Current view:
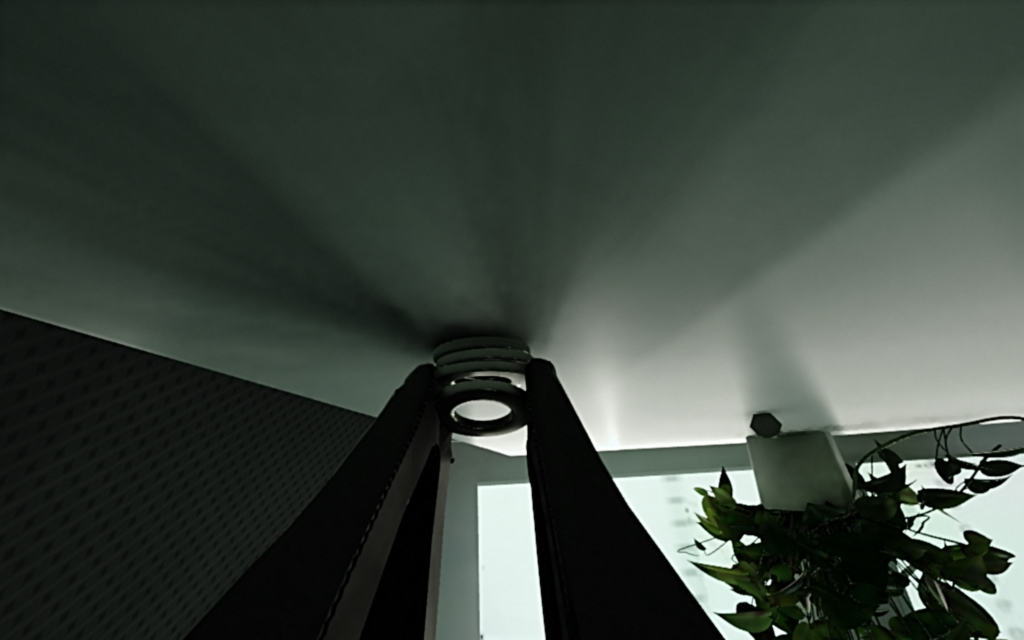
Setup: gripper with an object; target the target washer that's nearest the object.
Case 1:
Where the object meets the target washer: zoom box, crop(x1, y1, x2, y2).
crop(380, 270, 600, 490)
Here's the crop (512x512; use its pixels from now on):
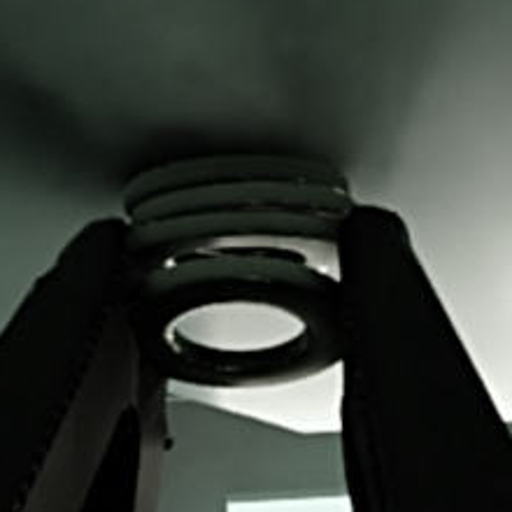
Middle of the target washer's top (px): [239, 263]
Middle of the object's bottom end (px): [240, 318]
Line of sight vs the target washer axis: 78.0°
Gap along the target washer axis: 5 mm
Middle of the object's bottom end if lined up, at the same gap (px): [240, 319]
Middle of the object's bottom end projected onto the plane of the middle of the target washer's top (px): [238, 261]
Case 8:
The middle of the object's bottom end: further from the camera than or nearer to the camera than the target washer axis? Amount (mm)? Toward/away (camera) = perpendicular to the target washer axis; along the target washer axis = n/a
Nearer, 1 mm
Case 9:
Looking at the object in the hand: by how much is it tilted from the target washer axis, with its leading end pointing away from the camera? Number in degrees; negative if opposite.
19.7
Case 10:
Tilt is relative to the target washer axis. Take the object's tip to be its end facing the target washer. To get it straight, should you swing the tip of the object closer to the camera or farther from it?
closer
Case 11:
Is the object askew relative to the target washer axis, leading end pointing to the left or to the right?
Right
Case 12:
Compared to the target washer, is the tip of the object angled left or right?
Right.
